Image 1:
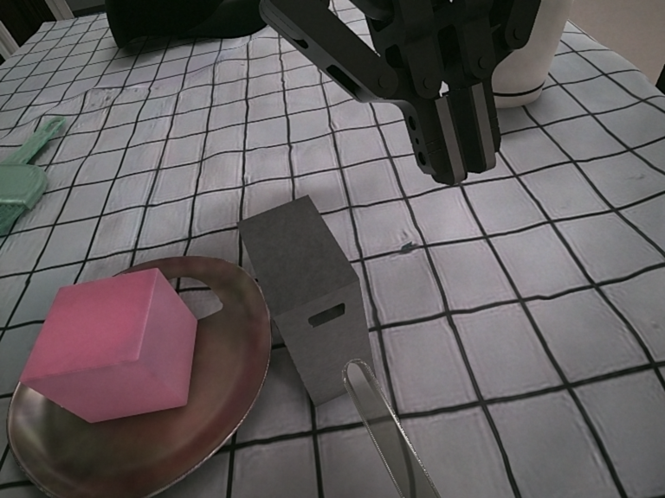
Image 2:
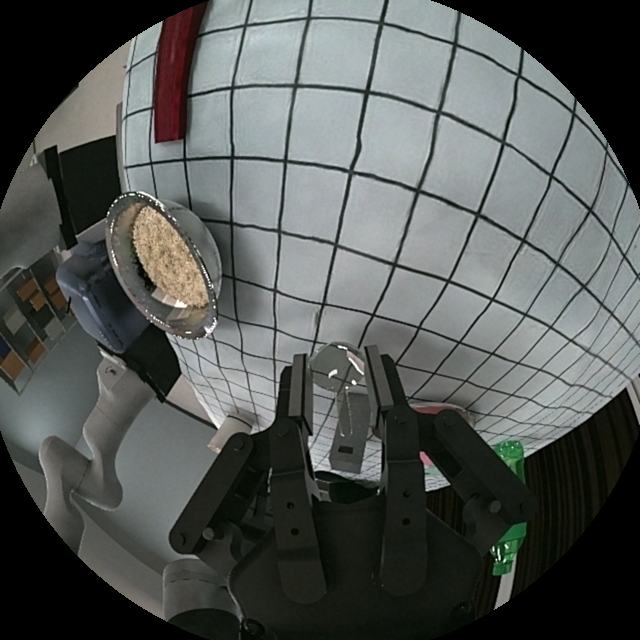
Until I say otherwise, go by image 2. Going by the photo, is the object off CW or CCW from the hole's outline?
It's off 19° CCW.

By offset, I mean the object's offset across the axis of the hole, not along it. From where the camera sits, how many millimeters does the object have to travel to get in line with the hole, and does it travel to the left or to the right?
1.6 mm, to the left

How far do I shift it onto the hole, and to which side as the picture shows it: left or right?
1.6 mm to the left

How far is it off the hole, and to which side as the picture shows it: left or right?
1.6 mm to the right

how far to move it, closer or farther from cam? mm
closer, 9.8 mm
